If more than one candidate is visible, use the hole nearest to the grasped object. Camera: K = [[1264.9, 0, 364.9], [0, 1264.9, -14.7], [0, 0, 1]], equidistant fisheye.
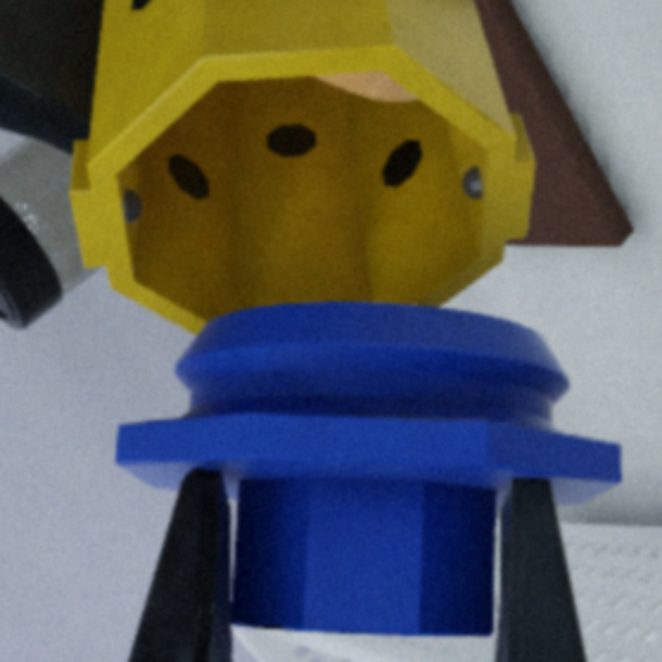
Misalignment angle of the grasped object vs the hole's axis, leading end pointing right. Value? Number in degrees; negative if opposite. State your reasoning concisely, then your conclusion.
Leading end at (373, 343)
20 mm back along its center line: (365, 541)
If it were straight, that would be at (398, 509)
The difference has a component of 35.9 px left
At about 10.8 px/mm, that's 35.9 / 10.8 = 3.3 mm
Its back end leans asin(3.3 / 20) = 9° that way, so its leading end points right
=> 9
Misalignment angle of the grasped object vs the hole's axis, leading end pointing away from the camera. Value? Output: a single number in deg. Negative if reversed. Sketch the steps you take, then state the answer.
If it were straight, the grasped object would be seen about 50° from end-on
It's seen about 78° from end-on
Its back end leans 78 - 50 = 28° away from the camera, so its leading end points towards the camera
=> -28
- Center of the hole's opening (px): (306, 219)
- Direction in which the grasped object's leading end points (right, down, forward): [0.04, -0.88, 0.48]
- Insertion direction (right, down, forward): [-0.11, -0.55, 0.83]
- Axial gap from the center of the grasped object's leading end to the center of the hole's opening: 18.7 mm
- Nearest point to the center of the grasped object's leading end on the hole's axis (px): (319, 348)
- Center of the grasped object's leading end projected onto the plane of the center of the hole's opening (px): (354, 215)
